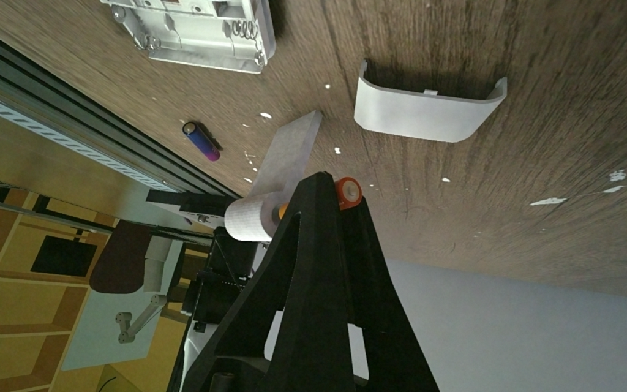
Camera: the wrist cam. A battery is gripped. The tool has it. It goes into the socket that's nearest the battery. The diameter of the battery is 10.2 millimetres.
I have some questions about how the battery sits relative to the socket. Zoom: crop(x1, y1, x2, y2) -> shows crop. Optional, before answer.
crop(230, 180, 330, 280)
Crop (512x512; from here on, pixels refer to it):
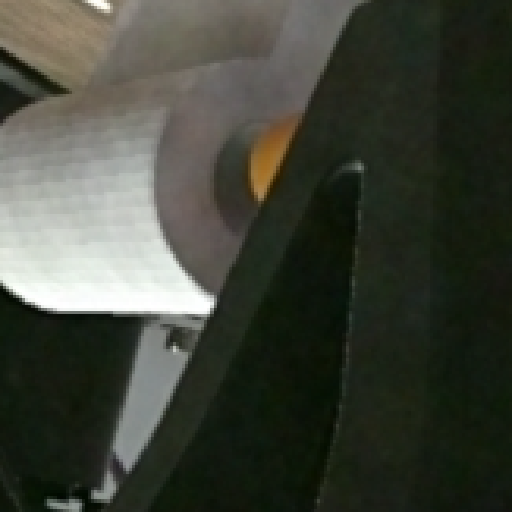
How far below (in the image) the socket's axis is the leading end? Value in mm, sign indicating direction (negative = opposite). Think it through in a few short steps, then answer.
Leading end at [299, 174], socket at [265, 184]
Gap along the axis ≈ 5.1 mm
Pushed straight in, it lands at [267, 177]
Its miss has a component of 6.4 px up in the image
Scale that way ≈ 11.23 px/mm
Offset = 6.4 / 11.23 = 0.6 mm
Answer: -0.6
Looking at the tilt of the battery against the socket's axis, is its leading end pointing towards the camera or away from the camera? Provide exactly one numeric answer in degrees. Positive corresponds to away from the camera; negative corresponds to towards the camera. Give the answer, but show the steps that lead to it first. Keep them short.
Leading end at [299, 174]
10 mm back along its center line: [358, 152]
If it were straight, that would be at [368, 167]
The difference has a component of 7.9 px towards the camera
At about 9.82 px/mm, that's 7.9 / 9.82 = 0.8 mm
Its tail end leans asin(0.8 / 10) = 5° that way, so its leading end points away from the camera
Answer: +5
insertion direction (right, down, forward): [-0.62, 0.10, 0.77]
